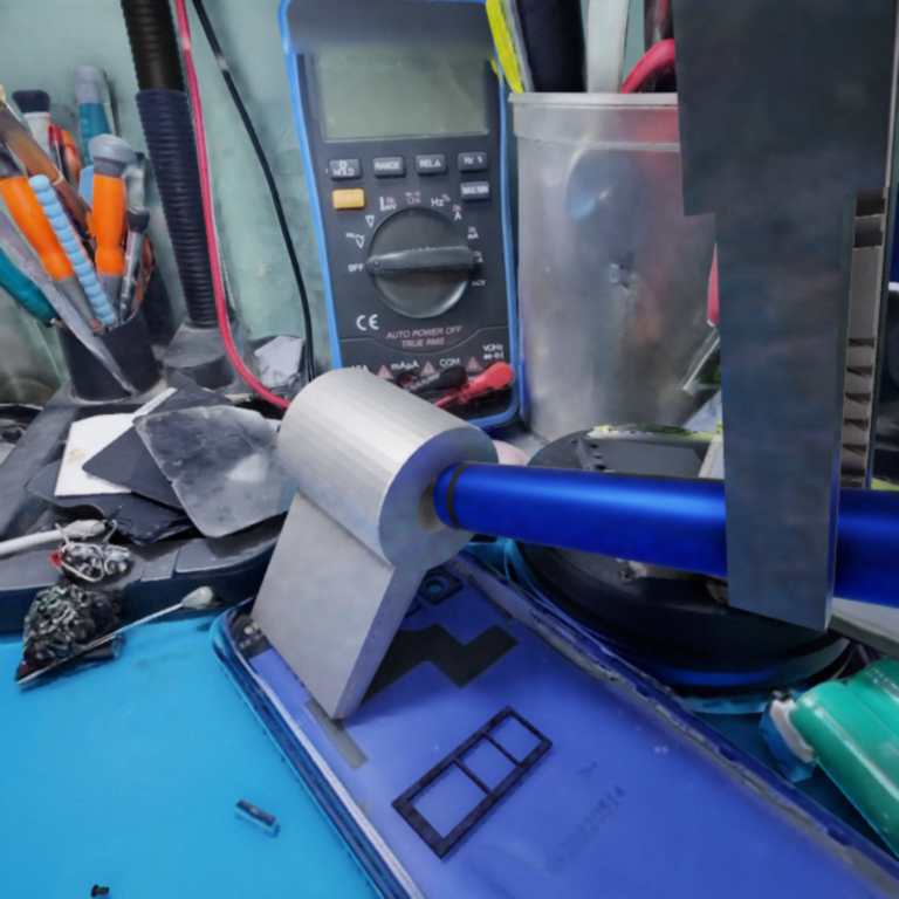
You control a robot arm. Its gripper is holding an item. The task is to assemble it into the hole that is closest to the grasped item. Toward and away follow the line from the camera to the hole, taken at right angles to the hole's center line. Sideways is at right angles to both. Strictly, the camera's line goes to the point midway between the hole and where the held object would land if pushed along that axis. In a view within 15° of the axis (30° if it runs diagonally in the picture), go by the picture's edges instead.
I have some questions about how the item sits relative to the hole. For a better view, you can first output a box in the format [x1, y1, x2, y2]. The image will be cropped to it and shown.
[320, 360, 700, 740]
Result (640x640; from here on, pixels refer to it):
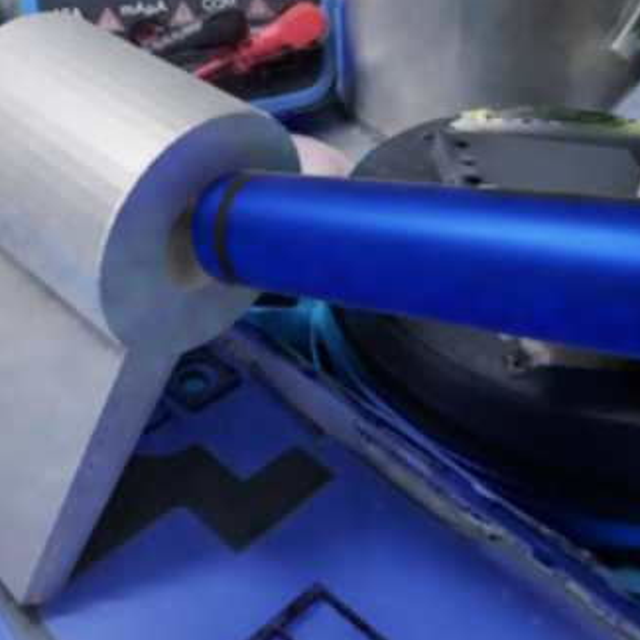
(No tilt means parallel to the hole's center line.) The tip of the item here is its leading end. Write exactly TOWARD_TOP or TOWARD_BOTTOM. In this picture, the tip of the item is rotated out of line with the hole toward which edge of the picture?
TOWARD_BOTTOM
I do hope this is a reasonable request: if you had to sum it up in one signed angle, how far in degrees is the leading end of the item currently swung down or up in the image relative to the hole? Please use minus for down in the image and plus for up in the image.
-18°
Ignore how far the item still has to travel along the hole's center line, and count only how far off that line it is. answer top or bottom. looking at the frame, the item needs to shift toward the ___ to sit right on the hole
bottom
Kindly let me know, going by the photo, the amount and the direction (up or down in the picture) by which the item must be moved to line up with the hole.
Down, 3 mm
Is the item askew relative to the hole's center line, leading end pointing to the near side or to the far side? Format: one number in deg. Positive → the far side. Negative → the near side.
9
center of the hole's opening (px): (208, 237)
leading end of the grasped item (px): (224, 225)
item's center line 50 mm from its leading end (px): (552, 266)
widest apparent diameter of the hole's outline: 118 px
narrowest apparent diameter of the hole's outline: 72 px
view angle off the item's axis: 46°
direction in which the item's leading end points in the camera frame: [-0.71, -0.04, 0.70]
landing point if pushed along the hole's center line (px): (214, 219)
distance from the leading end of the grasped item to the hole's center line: 3 mm
